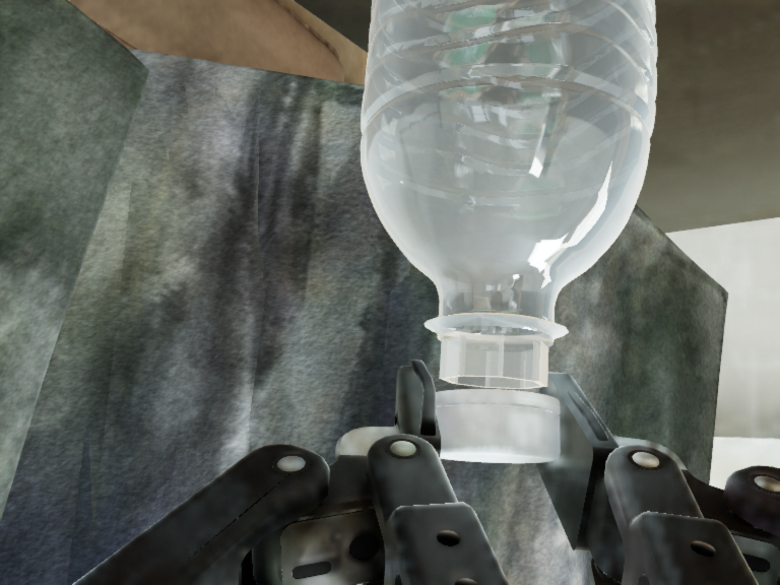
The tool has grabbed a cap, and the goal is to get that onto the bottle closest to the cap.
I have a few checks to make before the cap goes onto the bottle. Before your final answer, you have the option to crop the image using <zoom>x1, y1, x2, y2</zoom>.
<zoom>340, 300, 560, 520</zoom>
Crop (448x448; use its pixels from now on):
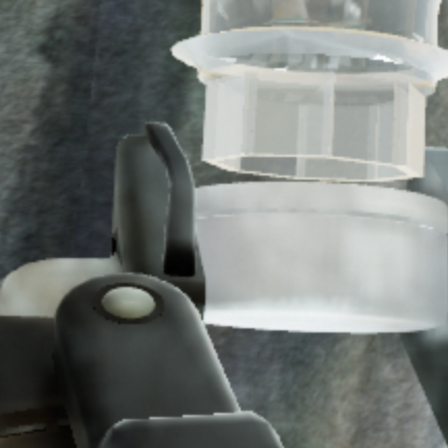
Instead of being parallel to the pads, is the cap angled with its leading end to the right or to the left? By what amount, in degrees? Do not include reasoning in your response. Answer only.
right, 0.5°
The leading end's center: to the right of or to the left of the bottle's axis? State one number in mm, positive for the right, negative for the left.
0
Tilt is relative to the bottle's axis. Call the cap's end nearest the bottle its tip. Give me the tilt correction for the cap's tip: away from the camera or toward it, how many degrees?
Toward the camera, 3.3°
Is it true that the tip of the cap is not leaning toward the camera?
Yes
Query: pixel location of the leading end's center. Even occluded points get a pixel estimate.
(307, 203)
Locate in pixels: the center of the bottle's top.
(313, 168)
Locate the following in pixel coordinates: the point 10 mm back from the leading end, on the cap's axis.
(306, 300)
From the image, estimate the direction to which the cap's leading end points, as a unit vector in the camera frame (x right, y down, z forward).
[0.05, -0.96, 0.29]
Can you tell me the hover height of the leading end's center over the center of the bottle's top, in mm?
4 mm
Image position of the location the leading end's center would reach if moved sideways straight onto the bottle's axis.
(311, 205)
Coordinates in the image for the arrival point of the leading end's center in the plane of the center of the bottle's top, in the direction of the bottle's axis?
(309, 166)
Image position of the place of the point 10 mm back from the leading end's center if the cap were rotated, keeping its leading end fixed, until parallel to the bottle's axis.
(303, 301)
